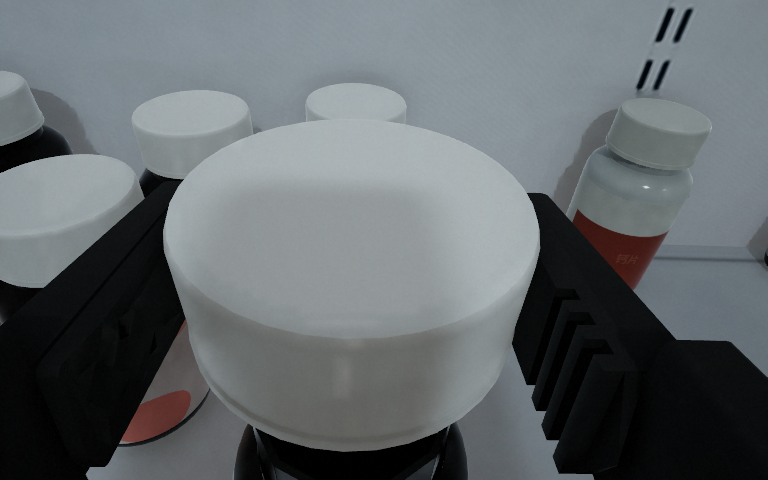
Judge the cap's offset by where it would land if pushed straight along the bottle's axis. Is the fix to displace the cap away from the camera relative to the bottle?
Yes
